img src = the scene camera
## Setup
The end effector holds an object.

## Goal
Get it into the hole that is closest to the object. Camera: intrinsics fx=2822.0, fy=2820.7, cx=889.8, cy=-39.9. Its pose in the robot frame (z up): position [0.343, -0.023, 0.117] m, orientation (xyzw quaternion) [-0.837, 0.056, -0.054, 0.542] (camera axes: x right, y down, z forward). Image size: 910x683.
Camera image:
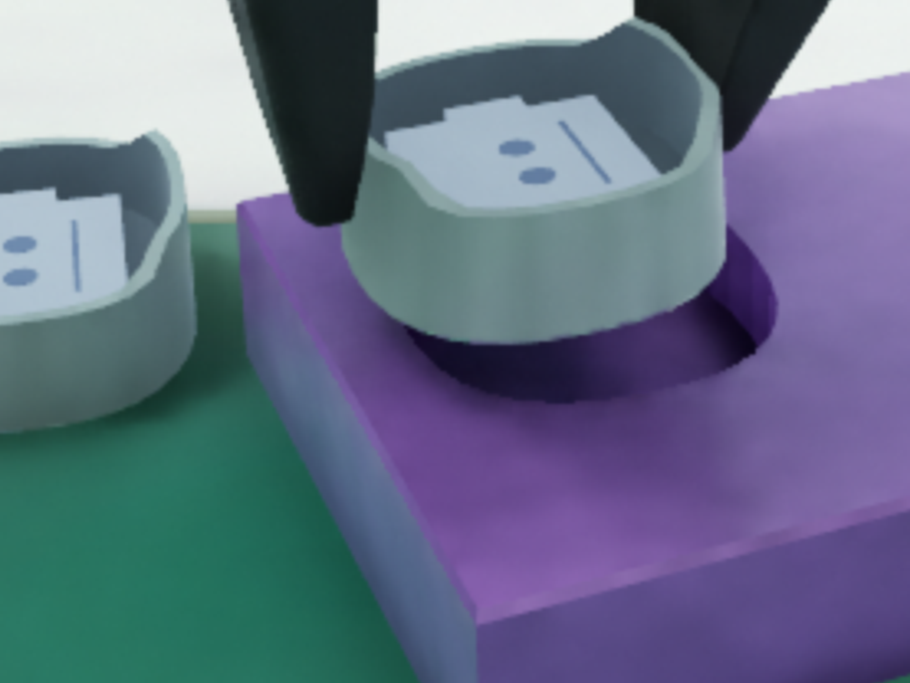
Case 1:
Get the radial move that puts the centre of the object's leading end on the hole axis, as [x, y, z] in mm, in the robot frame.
[3.4, 2.4, 0.0]
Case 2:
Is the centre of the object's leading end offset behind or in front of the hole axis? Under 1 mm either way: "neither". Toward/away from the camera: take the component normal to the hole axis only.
in front
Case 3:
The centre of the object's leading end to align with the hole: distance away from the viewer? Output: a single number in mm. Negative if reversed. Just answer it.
3
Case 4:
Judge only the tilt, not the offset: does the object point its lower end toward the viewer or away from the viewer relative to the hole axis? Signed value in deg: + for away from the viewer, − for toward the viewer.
-3
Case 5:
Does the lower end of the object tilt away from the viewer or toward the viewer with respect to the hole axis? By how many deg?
3° toward
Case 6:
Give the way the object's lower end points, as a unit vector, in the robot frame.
[0.04, -0.06, -1.00]
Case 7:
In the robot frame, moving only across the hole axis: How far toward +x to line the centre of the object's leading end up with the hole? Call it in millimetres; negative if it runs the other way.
3
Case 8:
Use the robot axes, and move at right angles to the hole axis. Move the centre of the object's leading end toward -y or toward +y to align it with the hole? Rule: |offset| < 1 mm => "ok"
+y
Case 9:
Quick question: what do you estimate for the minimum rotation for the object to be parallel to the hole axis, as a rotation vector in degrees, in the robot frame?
[3, 2, 0]
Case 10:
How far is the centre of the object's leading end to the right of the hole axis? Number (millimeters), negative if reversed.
-3
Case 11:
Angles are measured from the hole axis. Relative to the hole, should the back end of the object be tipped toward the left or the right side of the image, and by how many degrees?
Toward the right side, 2 degrees
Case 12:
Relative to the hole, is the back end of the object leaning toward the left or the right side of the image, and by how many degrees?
Toward the left side, 2 degrees
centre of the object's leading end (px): [532, 245]
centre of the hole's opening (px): [580, 285]
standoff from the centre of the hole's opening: 5 mm
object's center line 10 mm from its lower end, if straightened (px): [529, 117]
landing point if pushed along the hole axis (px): [534, 305]
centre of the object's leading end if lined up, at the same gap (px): [579, 226]
